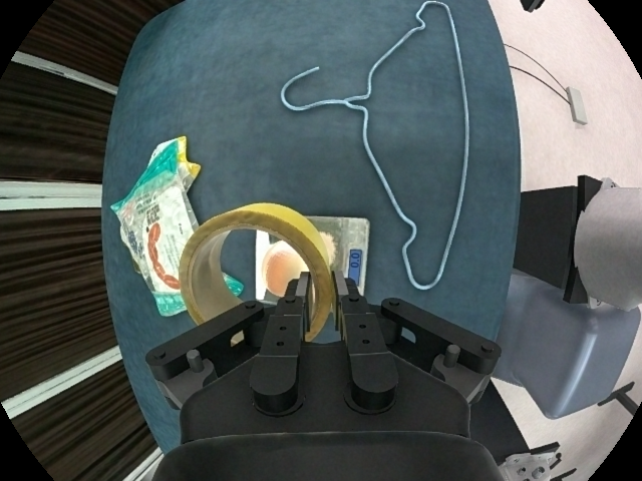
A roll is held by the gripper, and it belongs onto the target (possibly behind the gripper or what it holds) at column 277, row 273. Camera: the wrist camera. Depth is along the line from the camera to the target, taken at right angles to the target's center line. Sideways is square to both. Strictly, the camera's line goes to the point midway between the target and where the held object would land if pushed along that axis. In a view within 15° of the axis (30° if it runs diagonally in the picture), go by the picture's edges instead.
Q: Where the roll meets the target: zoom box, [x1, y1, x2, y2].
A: [160, 160, 360, 360]
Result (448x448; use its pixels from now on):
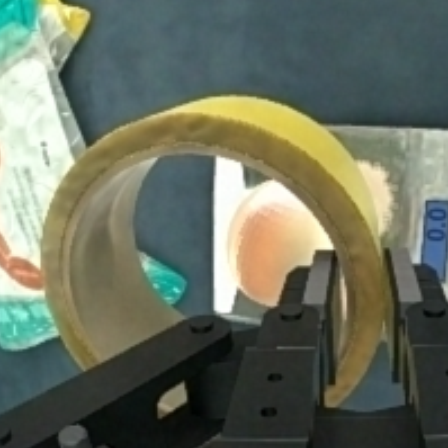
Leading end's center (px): [237, 237]
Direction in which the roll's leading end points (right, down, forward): [0.00, -0.23, 0.97]
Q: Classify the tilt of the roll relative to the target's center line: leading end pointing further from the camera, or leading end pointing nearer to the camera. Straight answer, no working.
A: Further
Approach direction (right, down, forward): [0.21, -0.11, 0.97]
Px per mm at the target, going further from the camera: 2.2
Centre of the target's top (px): [262, 253]
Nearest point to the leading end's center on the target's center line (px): [239, 267]
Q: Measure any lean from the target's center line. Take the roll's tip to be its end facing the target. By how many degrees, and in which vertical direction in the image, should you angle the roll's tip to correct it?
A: 12° down
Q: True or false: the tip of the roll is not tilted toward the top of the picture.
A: False
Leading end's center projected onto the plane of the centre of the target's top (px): [261, 226]
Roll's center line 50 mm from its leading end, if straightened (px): [164, 273]
